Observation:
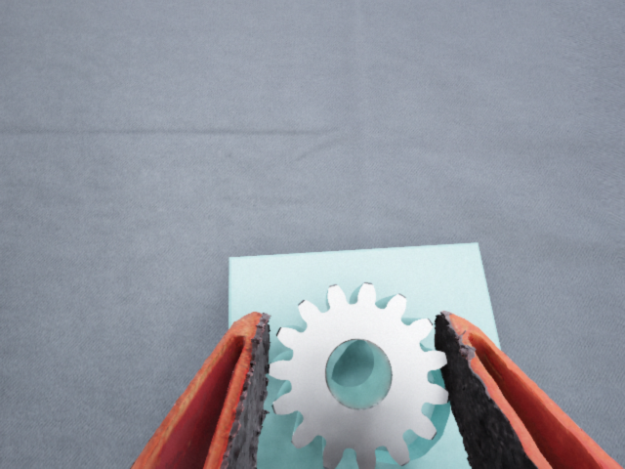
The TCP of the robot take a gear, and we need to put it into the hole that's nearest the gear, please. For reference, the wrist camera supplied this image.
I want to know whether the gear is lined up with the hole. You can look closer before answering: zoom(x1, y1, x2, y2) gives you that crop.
zoom(180, 120, 520, 460)
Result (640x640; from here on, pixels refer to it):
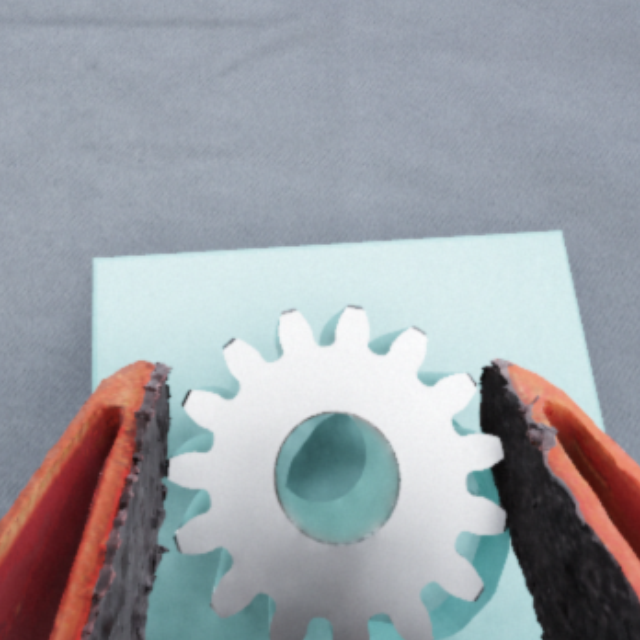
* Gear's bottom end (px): x=319, y=452
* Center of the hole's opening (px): x=395, y=516
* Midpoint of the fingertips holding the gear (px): x=322, y=398
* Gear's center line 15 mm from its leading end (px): x=328, y=464
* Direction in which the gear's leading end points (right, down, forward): [0.02, 0.23, 0.97]
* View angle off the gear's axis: 8°
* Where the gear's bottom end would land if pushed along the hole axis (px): x=306, y=447
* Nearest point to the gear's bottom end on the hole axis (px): x=427, y=535
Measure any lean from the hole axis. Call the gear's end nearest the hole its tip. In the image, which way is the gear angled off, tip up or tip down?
Tip up
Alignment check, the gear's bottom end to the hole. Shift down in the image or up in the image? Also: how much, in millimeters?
12 mm down
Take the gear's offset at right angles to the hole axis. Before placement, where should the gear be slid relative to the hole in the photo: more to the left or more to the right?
It should be slid more to the right.
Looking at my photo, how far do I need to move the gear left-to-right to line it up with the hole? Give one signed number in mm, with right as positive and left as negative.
+16 mm
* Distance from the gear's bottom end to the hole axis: 20 mm
